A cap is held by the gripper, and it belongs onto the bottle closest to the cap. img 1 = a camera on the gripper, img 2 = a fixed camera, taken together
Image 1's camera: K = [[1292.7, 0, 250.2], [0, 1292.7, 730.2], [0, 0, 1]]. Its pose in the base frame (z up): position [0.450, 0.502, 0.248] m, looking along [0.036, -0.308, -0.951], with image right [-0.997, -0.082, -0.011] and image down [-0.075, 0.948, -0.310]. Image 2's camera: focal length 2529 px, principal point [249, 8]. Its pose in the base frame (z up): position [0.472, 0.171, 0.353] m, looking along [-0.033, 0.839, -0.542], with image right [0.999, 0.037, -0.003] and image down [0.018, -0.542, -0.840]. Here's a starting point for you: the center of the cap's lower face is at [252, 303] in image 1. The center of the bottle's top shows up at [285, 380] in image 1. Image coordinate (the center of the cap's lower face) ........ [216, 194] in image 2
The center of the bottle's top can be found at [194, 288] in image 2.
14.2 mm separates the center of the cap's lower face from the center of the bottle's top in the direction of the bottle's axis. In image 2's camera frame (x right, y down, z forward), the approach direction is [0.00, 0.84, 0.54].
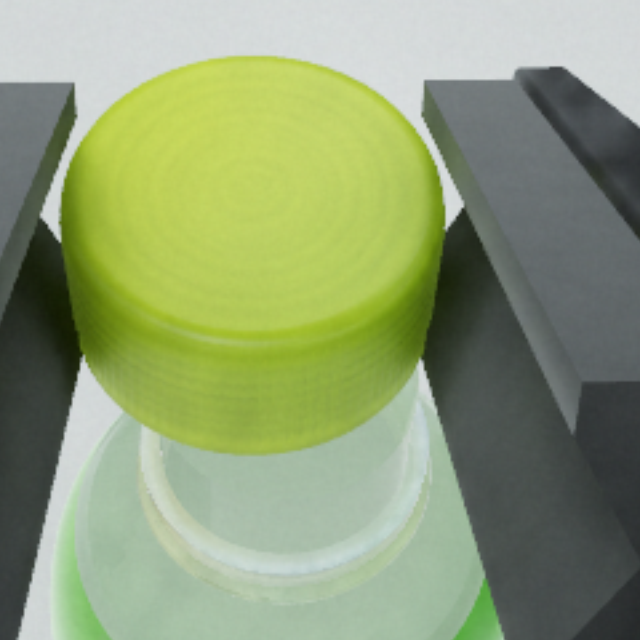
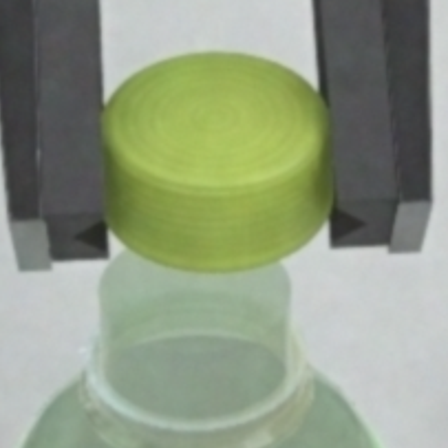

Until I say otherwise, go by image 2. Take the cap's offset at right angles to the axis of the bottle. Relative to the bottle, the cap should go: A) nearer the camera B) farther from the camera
A
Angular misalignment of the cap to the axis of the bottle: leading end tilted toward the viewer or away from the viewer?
away
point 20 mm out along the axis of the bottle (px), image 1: [289, 241]
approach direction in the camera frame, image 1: [0.01, 0.31, 0.95]
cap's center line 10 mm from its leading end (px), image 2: [215, 134]
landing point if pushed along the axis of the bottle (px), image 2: [217, 280]
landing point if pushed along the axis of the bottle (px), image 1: [254, 396]
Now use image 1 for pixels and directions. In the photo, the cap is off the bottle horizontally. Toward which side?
The left side
